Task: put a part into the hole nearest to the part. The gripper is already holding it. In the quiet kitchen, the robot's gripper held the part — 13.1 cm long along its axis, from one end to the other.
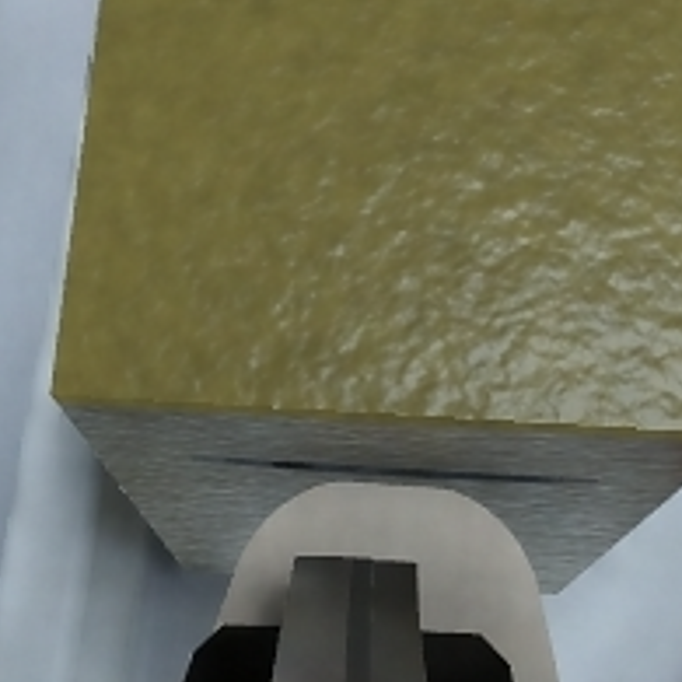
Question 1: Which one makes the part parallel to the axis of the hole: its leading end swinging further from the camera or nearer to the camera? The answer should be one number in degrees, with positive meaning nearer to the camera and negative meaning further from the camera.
1
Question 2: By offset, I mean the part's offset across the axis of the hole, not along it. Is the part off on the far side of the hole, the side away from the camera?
No
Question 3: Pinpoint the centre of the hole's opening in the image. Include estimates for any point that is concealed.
[392, 472]
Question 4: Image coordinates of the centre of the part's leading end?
[392, 486]
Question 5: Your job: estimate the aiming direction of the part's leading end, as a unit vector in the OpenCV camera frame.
[0.07, -0.94, 0.32]
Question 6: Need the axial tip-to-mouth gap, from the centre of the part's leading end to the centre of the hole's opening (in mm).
3
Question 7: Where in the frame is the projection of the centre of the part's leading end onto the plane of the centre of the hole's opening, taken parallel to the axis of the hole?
[393, 459]
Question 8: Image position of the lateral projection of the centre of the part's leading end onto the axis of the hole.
[391, 498]
